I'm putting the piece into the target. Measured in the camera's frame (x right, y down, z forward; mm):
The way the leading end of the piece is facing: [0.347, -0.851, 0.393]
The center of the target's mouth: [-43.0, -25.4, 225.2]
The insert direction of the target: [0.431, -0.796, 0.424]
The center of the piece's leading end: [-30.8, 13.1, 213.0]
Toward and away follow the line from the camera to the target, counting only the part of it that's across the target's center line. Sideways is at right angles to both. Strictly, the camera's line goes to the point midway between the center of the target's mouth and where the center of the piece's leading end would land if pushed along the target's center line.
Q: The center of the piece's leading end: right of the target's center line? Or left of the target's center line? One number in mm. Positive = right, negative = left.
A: 28.8

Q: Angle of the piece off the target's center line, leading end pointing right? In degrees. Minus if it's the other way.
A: -6

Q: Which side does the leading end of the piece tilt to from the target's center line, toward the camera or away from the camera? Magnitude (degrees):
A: Toward, 1°
